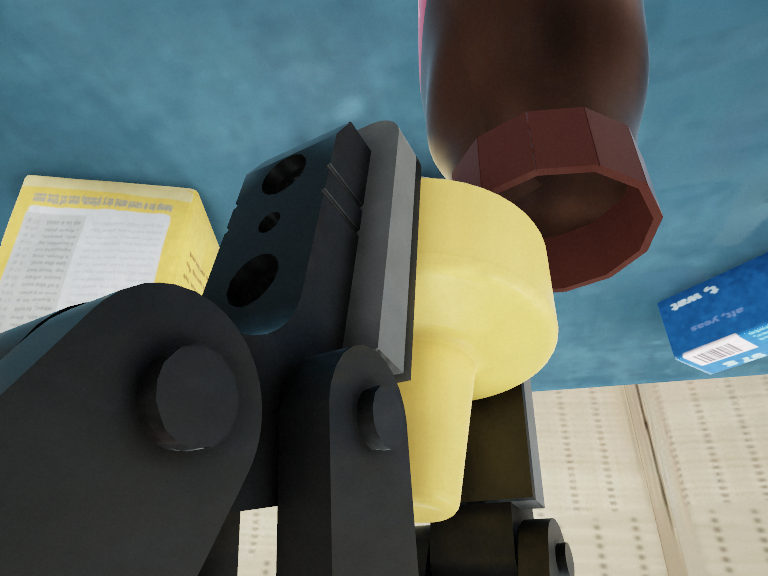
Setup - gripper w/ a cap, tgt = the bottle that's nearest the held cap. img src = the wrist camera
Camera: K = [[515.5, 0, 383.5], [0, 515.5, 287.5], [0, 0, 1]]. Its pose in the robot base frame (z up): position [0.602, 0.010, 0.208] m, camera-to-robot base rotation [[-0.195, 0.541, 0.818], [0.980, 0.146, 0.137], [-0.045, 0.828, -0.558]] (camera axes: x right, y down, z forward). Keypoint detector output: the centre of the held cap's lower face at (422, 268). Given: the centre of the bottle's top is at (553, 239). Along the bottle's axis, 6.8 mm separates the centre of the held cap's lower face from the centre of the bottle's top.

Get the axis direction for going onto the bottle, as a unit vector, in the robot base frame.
[0.00, 0.00, -1.00]

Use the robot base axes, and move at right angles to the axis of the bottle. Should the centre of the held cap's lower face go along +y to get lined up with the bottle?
yes

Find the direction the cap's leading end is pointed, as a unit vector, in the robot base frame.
[0.05, 0.04, -1.00]

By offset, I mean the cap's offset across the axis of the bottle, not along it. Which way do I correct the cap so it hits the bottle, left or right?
right

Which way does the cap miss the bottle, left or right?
left

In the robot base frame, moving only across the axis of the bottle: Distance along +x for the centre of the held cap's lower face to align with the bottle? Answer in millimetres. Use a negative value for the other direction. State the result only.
-5.5

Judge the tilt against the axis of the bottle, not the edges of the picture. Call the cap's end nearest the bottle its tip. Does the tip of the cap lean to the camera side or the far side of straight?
It leans to the far side, by 3°.
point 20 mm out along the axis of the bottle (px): (570, 339)
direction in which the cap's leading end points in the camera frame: [0.07, -0.79, 0.60]
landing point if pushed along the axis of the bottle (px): (423, 238)
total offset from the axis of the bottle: 22.9 mm
